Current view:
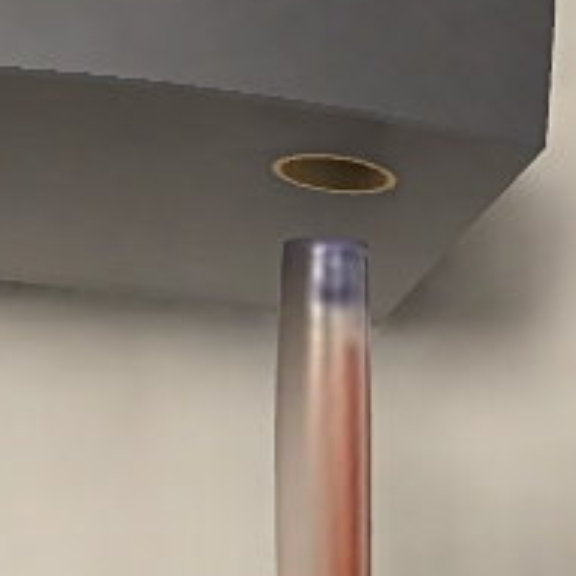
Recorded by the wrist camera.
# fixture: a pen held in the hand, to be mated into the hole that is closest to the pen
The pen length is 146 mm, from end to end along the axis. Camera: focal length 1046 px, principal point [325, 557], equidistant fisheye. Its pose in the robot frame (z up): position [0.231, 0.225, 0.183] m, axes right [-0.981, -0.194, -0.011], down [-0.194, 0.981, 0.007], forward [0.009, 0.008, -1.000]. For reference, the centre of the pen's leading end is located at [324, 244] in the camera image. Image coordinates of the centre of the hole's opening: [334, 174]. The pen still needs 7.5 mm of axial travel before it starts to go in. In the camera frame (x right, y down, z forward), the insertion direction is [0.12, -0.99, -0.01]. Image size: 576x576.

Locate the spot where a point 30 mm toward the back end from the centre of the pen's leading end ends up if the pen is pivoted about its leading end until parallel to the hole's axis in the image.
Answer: [289, 521]
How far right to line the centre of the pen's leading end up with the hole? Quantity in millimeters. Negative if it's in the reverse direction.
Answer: +0.1
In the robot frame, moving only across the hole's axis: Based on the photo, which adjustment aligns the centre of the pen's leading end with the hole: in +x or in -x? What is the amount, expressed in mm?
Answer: -x, 0.1 mm
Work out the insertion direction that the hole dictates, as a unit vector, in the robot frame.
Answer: [0.07, -1.00, 0.00]
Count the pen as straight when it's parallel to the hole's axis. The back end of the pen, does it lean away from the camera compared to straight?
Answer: Yes
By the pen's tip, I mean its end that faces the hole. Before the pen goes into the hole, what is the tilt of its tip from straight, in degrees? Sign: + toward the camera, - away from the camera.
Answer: +5°
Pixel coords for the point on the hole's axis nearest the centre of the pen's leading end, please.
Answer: [325, 240]
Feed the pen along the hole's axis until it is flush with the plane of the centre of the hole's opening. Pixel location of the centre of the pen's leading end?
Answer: [333, 179]
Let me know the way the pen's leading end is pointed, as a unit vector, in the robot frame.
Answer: [0.20, -0.98, 0.09]
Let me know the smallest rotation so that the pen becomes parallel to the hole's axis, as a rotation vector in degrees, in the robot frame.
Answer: [5, 0, -7]
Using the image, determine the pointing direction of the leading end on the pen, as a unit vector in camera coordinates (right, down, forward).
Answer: [0.00, -1.00, -0.09]
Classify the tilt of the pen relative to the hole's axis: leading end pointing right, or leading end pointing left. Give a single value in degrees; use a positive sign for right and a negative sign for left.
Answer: -7
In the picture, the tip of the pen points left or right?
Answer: left
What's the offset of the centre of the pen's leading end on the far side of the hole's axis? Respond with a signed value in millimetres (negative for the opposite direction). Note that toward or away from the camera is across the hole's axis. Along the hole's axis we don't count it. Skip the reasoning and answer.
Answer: +1.5
